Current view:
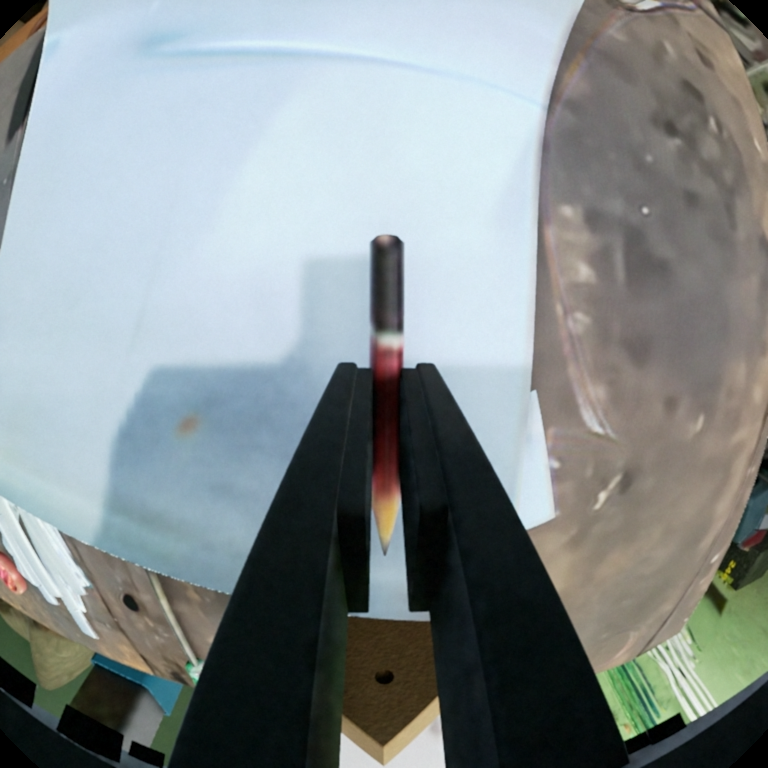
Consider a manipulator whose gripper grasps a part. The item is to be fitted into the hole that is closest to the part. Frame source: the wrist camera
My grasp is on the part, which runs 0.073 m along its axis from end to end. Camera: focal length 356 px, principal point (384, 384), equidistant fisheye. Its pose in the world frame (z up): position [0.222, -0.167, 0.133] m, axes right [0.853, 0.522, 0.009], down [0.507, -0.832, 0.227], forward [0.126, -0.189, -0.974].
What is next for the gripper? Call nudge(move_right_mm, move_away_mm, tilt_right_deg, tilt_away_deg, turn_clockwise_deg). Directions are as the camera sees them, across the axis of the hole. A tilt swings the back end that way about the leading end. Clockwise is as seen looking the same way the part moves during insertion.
nudge(-0.3, 1.6, -1, -6, 0)
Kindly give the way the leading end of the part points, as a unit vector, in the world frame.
[0.51, -0.85, 0.10]
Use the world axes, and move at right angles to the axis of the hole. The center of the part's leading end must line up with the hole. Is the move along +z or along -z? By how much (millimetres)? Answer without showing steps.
1.6 mm -z
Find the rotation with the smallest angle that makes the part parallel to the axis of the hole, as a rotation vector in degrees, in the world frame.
[5, 3, 1]
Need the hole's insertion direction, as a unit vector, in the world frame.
[0.52, -0.85, 0.00]
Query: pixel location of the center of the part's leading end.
(384, 555)
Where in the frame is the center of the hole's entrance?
(384, 676)
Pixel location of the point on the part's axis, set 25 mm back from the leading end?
(385, 460)
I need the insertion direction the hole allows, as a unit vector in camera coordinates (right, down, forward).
[0.00, 0.97, 0.23]
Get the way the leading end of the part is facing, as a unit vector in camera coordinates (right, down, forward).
[-0.01, 0.99, 0.13]
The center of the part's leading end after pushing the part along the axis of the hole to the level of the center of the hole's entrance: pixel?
(385, 680)
